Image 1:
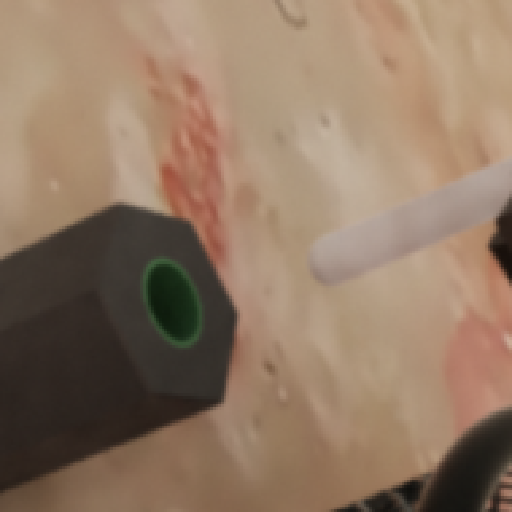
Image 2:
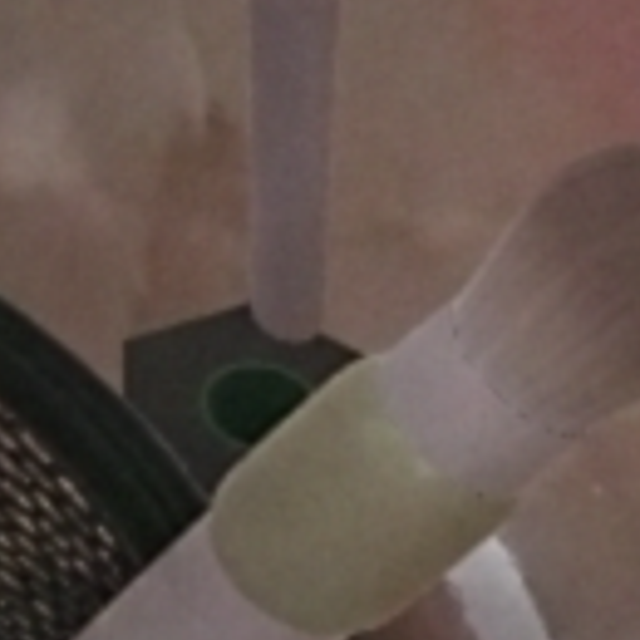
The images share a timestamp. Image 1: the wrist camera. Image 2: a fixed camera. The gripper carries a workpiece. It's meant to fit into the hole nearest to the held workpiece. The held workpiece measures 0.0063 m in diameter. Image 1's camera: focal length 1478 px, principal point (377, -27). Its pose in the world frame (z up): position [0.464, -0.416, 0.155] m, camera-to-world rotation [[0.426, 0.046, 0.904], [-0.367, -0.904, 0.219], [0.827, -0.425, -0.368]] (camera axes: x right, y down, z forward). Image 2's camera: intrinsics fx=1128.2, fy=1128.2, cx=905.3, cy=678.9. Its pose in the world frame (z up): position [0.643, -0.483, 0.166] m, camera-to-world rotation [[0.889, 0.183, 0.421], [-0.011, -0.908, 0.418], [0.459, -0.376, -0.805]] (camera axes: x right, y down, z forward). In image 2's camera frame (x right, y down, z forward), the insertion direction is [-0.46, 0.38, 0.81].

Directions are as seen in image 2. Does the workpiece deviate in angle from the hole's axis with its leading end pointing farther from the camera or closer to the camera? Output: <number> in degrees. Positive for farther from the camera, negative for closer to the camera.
0
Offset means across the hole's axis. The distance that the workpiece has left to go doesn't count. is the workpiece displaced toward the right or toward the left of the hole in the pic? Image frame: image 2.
toward the right
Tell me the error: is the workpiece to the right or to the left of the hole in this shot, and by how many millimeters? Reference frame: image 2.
To the right, 2.2 millimeters
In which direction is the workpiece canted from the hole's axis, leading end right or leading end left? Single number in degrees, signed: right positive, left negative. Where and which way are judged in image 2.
0
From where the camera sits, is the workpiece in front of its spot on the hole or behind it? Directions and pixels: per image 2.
in front
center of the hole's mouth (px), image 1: (173, 301)
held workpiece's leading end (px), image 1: (312, 268)
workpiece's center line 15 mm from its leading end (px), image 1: (411, 226)
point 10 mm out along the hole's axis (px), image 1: (234, 274)
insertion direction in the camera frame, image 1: [-0.83, 0.42, 0.37]
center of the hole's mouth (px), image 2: (262, 407)
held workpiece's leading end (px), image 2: (289, 327)
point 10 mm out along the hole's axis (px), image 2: (262, 351)
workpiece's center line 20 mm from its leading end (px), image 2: (291, 174)
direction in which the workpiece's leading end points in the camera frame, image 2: [-0.45, 0.37, 0.81]
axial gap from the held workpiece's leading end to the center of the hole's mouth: 19.1 mm
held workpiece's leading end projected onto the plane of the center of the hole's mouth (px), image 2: (285, 436)
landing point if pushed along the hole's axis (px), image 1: (193, 320)
